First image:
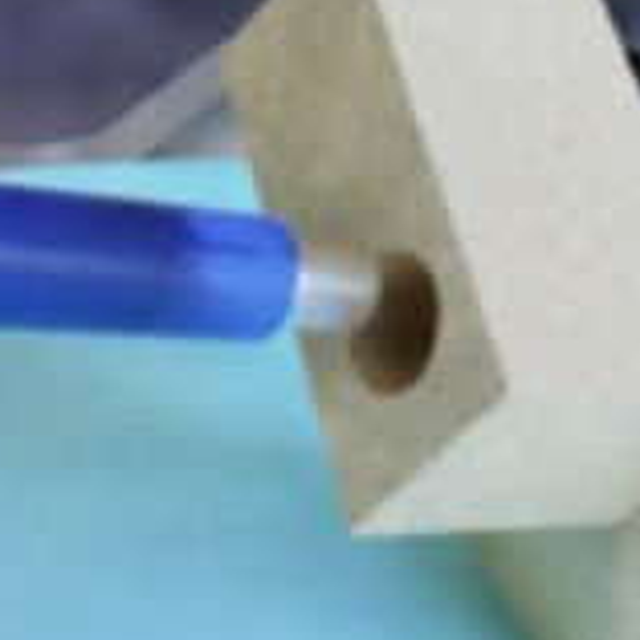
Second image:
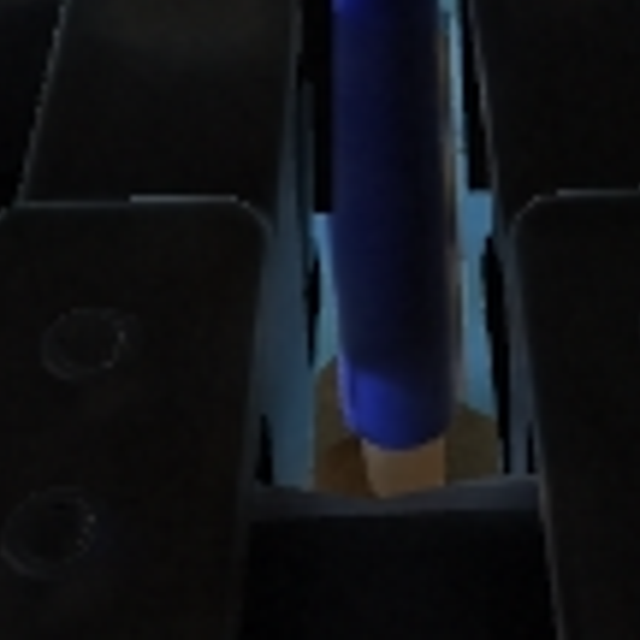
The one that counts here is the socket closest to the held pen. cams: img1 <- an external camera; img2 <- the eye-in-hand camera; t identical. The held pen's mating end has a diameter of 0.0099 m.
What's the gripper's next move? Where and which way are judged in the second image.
Move the held pen 2 mm to the left and 2 mm further from the camera. Then slide it straight in.
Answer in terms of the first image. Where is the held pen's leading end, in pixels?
(361, 288)
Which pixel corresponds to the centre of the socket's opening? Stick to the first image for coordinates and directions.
(392, 322)
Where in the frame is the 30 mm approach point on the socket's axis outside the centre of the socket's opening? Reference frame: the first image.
(29, 300)
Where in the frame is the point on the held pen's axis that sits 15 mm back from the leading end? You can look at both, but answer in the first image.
(192, 275)
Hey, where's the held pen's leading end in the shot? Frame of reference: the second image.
(406, 479)
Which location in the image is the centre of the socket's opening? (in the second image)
(378, 480)
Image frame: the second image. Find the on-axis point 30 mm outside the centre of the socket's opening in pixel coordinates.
(360, 227)
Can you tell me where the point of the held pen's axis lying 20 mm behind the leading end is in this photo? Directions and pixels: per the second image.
(397, 312)
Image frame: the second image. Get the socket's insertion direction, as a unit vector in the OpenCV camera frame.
[0.06, 0.85, 0.52]
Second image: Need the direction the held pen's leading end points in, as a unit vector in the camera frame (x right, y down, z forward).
[0.05, 0.85, 0.52]
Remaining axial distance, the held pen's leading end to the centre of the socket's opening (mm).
2 mm
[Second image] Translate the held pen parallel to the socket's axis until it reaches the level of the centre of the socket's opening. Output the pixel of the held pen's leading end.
(407, 495)
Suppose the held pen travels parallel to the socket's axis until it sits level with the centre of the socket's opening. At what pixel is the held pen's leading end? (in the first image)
(381, 289)
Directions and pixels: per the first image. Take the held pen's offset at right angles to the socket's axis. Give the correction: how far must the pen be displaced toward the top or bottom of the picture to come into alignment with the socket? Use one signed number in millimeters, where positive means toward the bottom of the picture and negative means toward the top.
+3 mm
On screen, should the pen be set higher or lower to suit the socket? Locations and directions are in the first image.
lower
